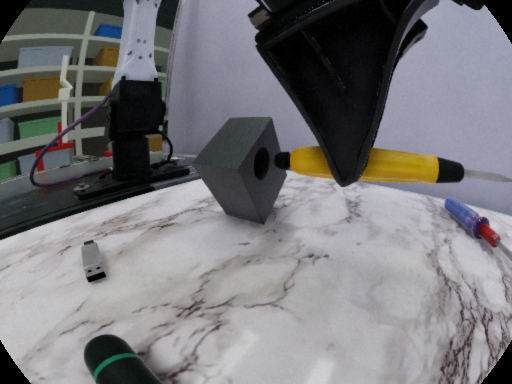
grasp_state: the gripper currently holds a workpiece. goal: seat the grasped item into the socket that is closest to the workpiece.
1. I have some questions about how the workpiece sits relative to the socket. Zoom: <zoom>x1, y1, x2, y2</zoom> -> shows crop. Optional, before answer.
<zoom>240, 110, 340, 210</zoom>
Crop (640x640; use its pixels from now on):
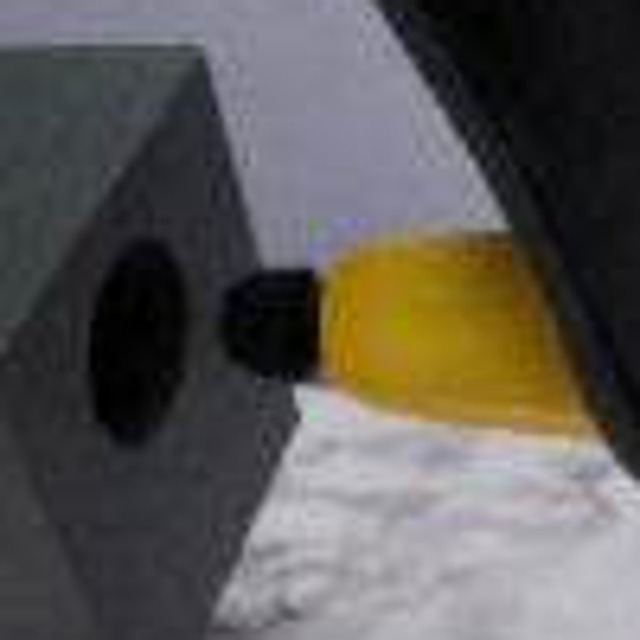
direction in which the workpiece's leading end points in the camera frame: [-0.86, -0.08, 0.51]
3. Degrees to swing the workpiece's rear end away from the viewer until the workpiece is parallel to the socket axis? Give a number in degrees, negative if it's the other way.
2
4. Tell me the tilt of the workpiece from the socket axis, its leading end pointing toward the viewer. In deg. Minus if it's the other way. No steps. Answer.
-2
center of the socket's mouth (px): (141, 343)
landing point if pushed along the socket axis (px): (142, 314)
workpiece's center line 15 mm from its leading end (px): (364, 326)
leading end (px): (230, 324)
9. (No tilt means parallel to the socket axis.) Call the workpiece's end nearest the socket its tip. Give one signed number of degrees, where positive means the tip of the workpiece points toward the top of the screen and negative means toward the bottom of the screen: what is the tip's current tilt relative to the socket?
-5
